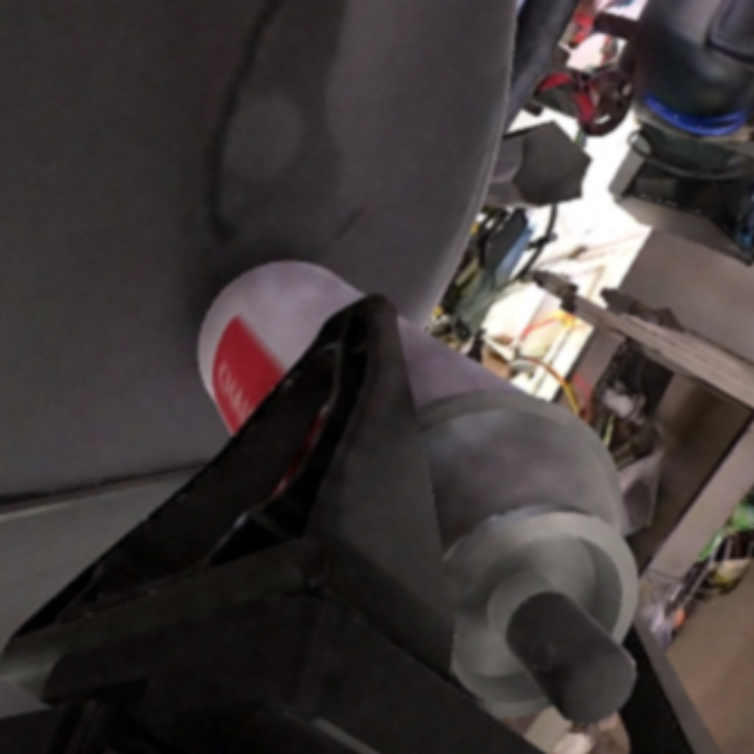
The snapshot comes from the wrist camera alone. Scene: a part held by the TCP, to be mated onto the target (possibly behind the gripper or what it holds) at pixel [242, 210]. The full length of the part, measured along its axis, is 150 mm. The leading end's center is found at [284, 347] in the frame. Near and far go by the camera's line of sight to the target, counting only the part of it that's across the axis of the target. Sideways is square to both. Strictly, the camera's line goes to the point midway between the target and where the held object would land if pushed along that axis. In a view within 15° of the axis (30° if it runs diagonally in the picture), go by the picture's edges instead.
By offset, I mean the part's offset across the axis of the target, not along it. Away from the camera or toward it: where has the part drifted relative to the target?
Away from it
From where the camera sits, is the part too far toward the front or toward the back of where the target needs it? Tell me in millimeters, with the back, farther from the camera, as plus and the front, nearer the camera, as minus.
+28.7 mm
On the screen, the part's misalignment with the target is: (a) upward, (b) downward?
(b) downward
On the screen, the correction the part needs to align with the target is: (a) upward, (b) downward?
(a) upward
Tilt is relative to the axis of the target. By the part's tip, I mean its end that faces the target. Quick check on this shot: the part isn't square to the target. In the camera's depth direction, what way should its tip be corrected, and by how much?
Toward the camera, 27°
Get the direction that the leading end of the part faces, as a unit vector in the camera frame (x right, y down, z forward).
[-0.27, -0.31, 0.91]
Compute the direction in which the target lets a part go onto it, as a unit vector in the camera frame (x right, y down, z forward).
[-0.58, -0.52, 0.62]
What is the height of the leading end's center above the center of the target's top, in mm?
18.7 mm
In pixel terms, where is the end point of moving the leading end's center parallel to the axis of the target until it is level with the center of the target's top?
[250, 317]
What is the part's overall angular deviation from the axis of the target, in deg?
28°
